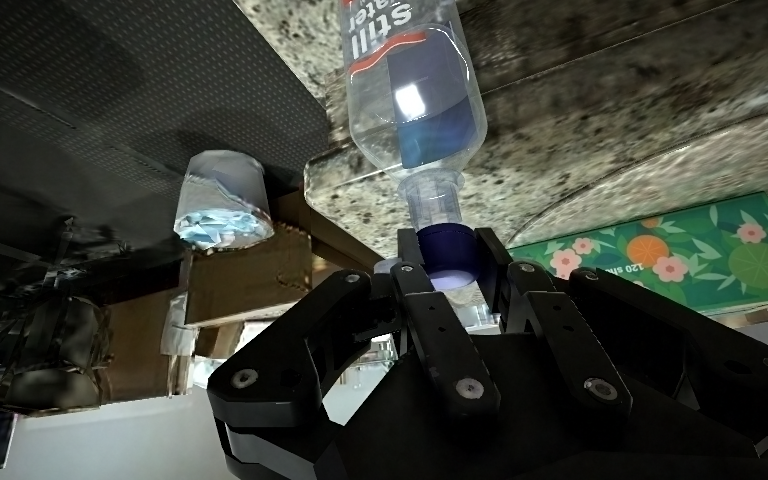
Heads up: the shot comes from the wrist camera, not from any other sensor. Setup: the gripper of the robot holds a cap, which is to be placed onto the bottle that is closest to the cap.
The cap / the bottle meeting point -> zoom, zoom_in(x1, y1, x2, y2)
zoom_in(400, 200, 500, 300)
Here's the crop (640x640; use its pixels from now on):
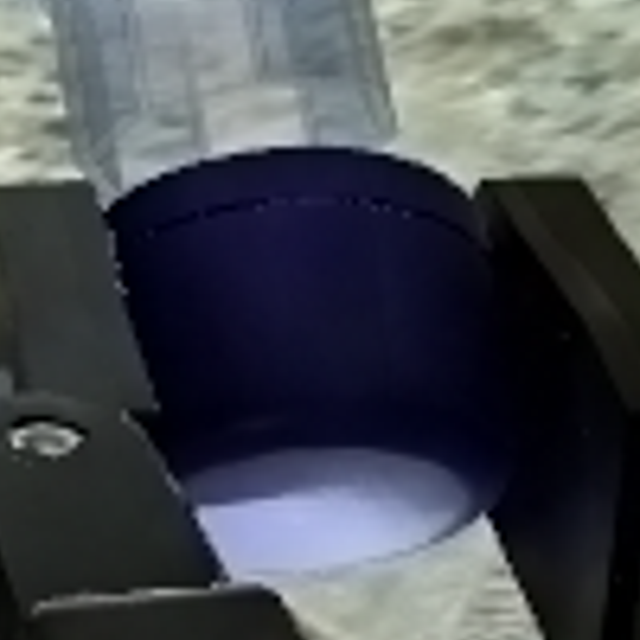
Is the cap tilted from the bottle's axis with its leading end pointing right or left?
right
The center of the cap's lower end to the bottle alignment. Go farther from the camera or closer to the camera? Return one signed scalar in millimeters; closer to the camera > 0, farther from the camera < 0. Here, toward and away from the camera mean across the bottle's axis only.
2.7
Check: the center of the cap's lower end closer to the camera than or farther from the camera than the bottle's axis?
farther
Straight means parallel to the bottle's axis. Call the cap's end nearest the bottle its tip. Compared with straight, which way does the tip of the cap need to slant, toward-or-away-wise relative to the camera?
Toward the camera
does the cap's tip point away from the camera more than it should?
yes
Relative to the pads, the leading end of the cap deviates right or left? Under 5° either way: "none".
none
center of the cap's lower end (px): x=278, y=248
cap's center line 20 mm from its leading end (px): x=303, y=506
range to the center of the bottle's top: 17.1 cm
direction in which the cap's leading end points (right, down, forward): [-0.01, -0.88, 0.48]
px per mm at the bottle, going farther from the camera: 5.5
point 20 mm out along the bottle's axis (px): x=284, y=410
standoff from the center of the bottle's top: 7.1 mm
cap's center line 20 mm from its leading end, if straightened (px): x=327, y=514
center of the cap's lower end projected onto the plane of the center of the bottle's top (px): x=261, y=159
